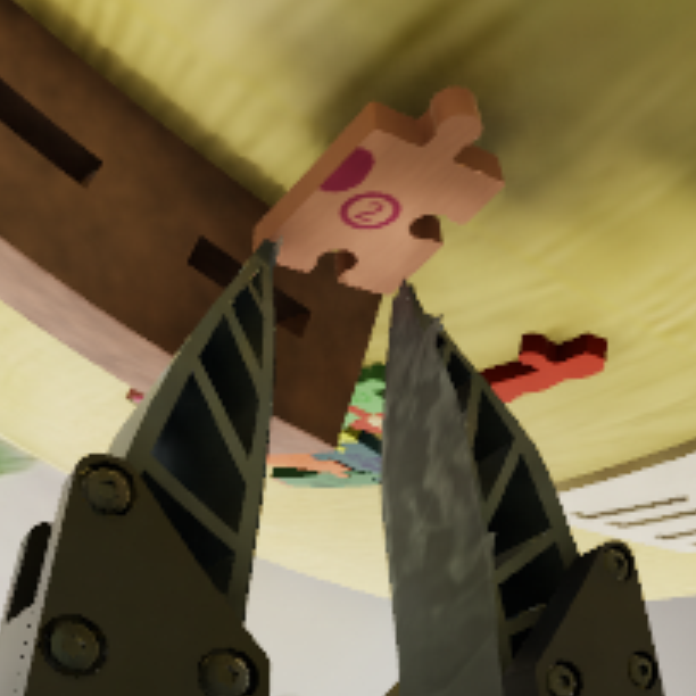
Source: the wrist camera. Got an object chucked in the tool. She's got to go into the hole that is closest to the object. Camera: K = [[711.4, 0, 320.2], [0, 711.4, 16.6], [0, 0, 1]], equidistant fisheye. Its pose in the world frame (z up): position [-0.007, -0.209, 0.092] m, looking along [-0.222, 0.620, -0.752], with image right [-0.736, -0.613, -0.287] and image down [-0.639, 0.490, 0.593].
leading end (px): (323, 264)
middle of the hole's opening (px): (251, 288)
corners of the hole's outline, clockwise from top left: (200, 234), (311, 311), (301, 339), (186, 262)
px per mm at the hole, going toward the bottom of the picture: 4.6
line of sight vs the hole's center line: 36°
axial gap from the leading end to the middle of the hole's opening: 24.1 mm
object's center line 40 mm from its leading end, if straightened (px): (482, 196)
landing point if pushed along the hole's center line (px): (254, 290)

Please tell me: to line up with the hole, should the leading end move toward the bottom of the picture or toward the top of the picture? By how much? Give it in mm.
up, 0.6 mm

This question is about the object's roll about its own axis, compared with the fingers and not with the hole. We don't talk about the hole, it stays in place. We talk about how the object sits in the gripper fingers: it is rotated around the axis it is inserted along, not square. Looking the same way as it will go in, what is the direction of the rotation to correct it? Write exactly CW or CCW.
CW

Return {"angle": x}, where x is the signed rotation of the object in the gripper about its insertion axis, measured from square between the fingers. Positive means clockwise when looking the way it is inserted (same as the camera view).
{"angle": -7}

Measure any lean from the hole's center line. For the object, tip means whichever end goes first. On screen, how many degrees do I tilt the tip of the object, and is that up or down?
14°, up

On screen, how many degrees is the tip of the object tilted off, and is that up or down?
14°, down

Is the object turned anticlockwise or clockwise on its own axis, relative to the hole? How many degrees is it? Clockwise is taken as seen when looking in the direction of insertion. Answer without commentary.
anticlockwise, 14°

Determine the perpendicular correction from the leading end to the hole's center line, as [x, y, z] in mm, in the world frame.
[0.7, 0.0, -0.1]

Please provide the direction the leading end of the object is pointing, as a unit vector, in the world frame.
[-0.17, 0.97, 0.18]

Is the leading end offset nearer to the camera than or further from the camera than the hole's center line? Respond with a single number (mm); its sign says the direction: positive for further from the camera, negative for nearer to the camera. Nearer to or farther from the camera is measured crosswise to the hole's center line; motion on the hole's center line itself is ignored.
0.4

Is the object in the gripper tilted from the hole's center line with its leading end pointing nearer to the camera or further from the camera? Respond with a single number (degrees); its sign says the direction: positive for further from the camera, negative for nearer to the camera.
-2
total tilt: 14°
